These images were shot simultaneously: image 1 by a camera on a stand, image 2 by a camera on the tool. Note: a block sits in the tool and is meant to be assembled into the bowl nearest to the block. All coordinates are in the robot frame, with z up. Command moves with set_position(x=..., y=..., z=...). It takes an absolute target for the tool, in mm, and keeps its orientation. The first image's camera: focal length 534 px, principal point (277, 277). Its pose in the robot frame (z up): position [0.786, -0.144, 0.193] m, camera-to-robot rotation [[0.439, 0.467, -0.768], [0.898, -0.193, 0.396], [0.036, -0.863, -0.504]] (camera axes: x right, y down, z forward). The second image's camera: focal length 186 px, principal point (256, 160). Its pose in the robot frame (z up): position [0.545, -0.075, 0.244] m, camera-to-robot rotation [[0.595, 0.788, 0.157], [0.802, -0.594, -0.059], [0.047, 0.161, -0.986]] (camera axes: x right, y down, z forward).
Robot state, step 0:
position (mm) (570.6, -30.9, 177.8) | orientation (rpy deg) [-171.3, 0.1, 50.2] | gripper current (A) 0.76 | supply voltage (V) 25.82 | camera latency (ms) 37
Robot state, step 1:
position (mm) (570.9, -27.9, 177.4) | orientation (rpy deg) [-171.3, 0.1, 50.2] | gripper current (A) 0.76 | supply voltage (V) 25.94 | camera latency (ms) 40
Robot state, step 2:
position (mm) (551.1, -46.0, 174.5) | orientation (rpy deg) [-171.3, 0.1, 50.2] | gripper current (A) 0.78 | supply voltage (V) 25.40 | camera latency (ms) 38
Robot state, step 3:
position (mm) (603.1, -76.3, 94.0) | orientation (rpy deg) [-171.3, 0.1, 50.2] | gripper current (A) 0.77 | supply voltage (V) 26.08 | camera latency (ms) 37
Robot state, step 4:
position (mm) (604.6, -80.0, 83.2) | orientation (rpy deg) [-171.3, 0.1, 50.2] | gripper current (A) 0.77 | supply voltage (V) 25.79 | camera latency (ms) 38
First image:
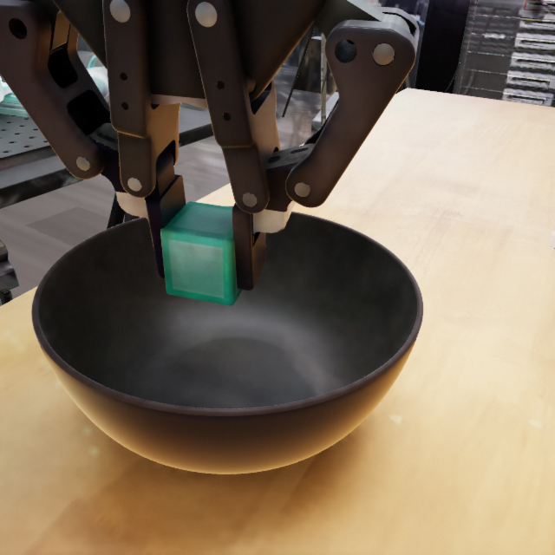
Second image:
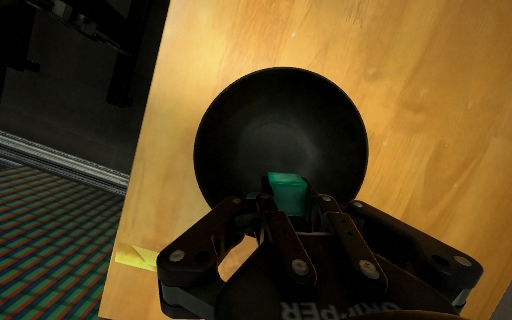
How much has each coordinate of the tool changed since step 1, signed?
(33.7, -52.1, -94.2)

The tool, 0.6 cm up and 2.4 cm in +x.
set_position(x=628.6, y=-80.0, z=89.2)

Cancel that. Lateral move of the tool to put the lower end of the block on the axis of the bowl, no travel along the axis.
set_position(x=588.1, y=-63.8, z=83.2)

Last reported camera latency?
38 ms
